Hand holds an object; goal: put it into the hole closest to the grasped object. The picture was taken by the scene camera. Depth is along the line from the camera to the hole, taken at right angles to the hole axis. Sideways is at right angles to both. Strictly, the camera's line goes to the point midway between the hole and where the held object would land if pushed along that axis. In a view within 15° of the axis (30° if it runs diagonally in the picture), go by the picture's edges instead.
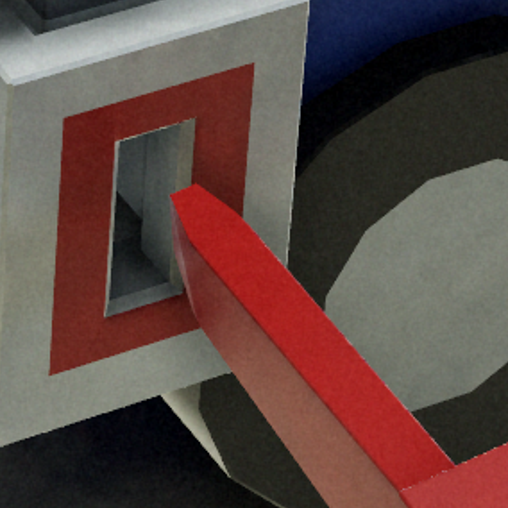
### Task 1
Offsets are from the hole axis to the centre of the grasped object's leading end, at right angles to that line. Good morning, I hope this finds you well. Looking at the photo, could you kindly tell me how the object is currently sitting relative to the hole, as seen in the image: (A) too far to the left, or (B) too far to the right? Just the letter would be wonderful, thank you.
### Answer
B
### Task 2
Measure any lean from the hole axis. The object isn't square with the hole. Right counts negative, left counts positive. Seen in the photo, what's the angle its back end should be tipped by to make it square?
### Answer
-3.4°
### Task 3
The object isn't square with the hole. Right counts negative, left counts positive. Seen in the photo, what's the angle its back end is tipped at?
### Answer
3.4°
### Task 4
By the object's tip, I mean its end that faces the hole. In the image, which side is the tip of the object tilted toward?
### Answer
Right
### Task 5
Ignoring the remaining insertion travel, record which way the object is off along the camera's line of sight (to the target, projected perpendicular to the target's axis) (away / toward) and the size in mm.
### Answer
Toward, 2 mm
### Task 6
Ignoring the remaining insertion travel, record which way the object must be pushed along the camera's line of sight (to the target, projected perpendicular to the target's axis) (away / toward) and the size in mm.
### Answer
Away, 2 mm
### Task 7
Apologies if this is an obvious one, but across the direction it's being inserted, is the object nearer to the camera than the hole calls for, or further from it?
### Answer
nearer
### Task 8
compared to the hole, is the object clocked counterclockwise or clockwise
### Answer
counterclockwise
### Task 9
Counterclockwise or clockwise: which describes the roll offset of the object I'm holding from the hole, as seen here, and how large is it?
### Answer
Counterclockwise, 10.9°.
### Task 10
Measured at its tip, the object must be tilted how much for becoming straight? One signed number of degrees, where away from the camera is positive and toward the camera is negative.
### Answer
+2.8°
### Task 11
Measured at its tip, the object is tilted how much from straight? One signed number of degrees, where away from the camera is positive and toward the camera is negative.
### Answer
-2.8°
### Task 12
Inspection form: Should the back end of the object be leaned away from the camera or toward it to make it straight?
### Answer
The back end should be leaned 2.8° toward the camera.
